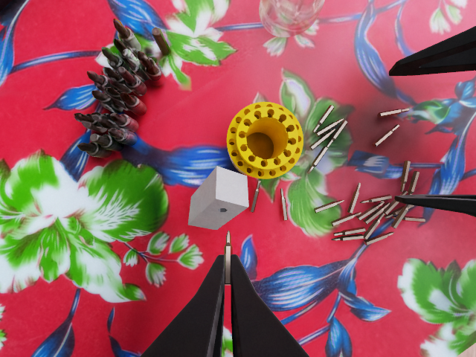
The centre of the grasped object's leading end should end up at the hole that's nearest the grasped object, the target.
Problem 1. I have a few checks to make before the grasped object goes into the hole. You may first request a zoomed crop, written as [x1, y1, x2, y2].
[160, 180, 290, 310]
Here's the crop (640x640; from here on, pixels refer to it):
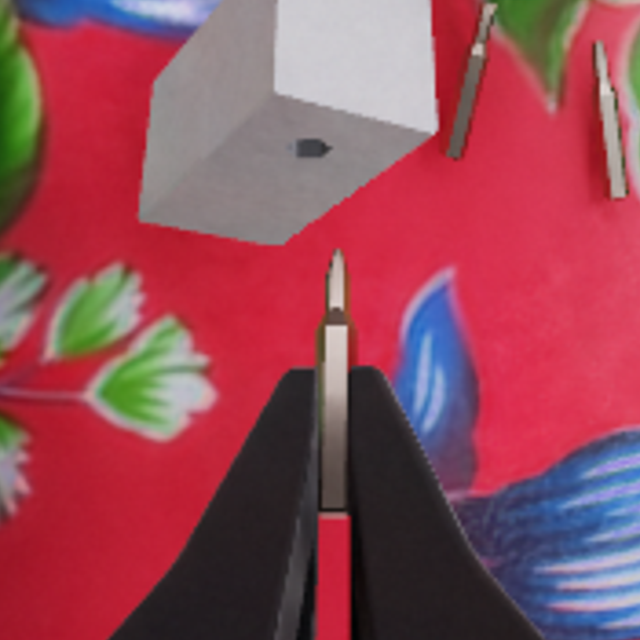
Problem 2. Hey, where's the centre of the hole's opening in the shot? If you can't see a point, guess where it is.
x=307, y=148
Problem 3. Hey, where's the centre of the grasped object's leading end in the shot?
x=338, y=250
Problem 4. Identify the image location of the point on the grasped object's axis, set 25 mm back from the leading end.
x=334, y=493
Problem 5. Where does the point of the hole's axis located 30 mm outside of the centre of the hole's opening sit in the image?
x=303, y=413
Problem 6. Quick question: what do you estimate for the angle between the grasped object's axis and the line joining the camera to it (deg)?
71°
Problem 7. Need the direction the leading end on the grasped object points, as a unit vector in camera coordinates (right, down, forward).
[-0.01, -0.84, 0.55]
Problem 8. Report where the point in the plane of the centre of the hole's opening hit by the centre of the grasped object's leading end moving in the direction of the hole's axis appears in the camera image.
x=338, y=149
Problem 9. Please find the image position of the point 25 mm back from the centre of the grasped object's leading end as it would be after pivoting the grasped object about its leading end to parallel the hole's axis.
x=338, y=492
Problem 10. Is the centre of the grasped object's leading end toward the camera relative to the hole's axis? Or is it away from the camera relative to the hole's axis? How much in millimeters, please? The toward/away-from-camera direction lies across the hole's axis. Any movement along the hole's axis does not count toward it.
0 mm
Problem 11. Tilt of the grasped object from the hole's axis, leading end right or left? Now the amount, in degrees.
Right, 1°
